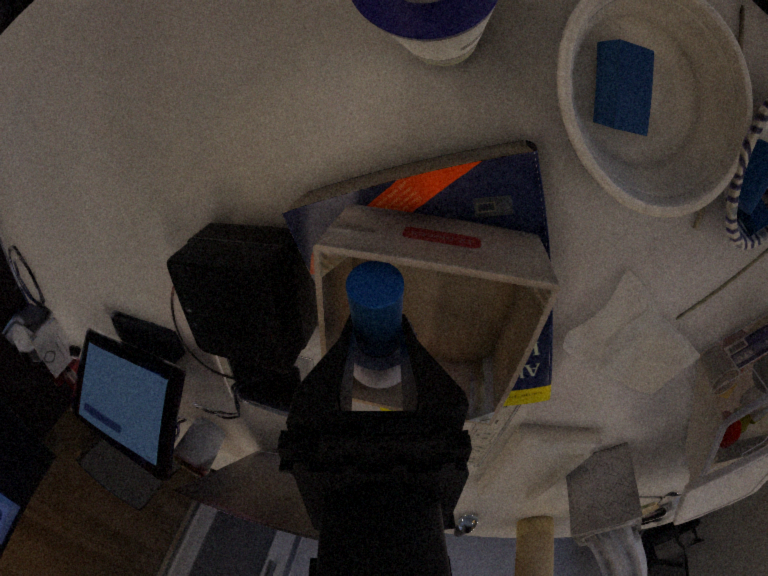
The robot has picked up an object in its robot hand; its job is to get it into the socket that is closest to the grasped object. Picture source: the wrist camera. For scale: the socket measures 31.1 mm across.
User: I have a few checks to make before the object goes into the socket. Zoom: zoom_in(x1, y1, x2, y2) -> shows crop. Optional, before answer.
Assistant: zoom_in(320, 270, 440, 390)
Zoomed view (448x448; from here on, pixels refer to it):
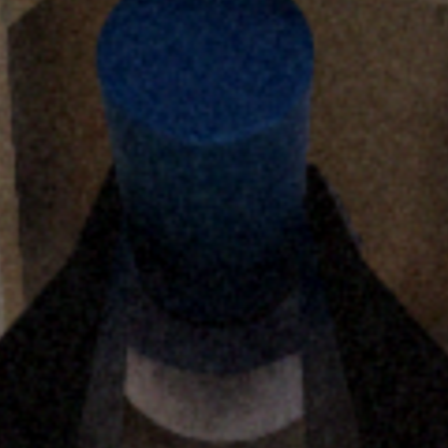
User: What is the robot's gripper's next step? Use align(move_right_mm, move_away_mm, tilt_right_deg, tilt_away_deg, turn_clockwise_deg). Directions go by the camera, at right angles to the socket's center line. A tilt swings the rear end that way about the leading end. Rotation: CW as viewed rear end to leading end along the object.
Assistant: align(0.4, 1.6, 0, 2, 0)
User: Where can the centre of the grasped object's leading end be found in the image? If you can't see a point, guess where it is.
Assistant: [216, 245]
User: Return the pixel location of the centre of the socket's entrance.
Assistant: [218, 248]
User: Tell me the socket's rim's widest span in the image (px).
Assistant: 175 px
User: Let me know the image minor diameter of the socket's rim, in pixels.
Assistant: 154 px
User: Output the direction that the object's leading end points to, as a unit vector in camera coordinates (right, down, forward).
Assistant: [0.01, 0.56, 0.83]
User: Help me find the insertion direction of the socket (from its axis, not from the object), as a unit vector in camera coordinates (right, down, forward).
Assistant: [0.02, 0.58, 0.81]
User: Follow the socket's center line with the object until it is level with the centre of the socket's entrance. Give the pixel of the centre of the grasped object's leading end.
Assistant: [217, 256]
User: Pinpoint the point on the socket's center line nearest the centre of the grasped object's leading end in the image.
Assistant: [217, 237]
